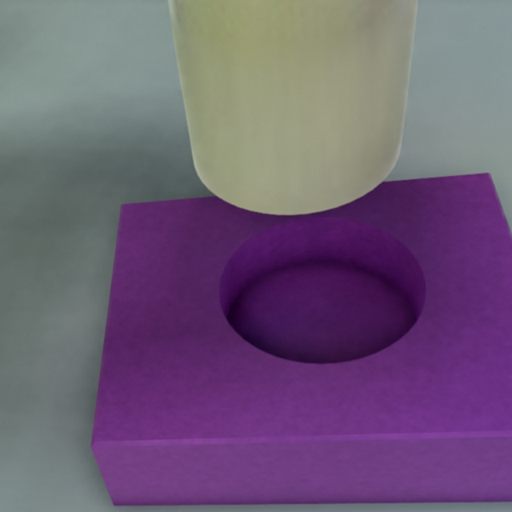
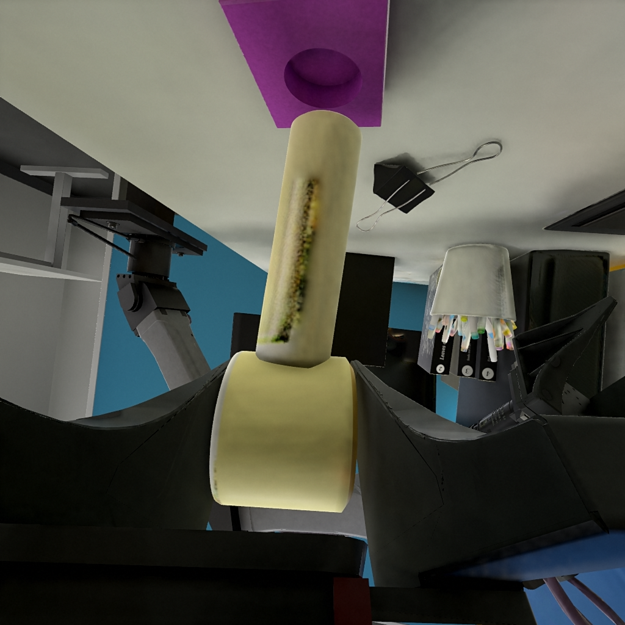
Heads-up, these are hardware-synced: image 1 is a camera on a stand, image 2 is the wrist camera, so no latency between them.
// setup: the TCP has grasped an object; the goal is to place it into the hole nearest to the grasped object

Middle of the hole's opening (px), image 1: (319, 284)
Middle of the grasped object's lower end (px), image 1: (293, 159)
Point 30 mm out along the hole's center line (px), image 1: (320, 143)
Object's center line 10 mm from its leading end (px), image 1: (292, 104)
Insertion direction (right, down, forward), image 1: [0.18, 0.65, 0.74]
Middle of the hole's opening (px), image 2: (322, 81)
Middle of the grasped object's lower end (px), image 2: (325, 129)
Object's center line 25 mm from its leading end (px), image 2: (319, 187)
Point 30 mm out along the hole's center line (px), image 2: (316, 147)
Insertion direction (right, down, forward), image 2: [0.10, -0.99, 0.03]
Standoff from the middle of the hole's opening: 24 mm
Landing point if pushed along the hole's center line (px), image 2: (331, 74)
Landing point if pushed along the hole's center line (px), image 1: (295, 269)
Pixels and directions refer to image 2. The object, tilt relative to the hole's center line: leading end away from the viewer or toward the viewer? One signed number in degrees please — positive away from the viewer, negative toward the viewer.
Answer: 0
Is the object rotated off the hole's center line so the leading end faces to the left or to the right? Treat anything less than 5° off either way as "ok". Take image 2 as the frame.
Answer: ok
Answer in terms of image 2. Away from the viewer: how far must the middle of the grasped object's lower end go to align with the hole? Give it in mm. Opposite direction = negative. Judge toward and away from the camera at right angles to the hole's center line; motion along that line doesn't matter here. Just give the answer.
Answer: +4
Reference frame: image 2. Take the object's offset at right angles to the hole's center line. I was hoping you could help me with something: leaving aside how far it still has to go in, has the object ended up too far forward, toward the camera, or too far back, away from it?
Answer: forward
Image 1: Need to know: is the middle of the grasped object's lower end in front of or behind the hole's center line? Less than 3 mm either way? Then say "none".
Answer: Behind
